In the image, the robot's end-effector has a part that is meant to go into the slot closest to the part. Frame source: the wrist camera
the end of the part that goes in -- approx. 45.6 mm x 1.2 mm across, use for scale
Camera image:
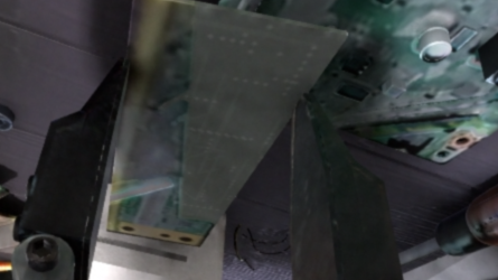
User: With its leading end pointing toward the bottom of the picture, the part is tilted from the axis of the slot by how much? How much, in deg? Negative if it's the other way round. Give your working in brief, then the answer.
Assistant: Leading end at (153, 238)
50 mm back along its center line: (169, 198)
If it were straight, that would be at (187, 187)
The difference has a component of 12.2 px toward the bottom of the picture
At about 2.24 px/mm, that's 12.2 / 2.24 = 5.4 mm
Its back end leans asin(5.4 / 50) = 6° that way, so its leading end points toward the top of the picture
Answer: -6

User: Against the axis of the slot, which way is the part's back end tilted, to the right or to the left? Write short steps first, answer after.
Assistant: Leading end at (153, 238)
50 mm back along its center line: (169, 198)
If it were straight, that would be at (187, 187)
The difference has a component of 18.4 px to the left
At about 2.46 px/mm, that's 18.4 / 2.46 = 7.5 mm
Its back end leans asin(7.5 / 50) = 9° that way, so its leading end points to the right
Answer: left

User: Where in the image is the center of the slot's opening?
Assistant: (141, 248)

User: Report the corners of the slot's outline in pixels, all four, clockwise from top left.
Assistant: (96, 235), (187, 256), (186, 262), (95, 240)

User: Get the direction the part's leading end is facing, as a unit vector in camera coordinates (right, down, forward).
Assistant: [-0.11, 0.33, 0.94]

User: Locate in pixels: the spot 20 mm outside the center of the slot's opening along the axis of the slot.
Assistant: (152, 232)

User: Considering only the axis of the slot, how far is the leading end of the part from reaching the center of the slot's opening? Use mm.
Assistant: 14.4 mm

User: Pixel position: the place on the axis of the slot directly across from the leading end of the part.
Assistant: (149, 237)

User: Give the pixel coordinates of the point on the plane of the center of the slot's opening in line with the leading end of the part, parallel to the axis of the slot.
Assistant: (145, 250)

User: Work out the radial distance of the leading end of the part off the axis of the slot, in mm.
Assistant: 2.0 mm
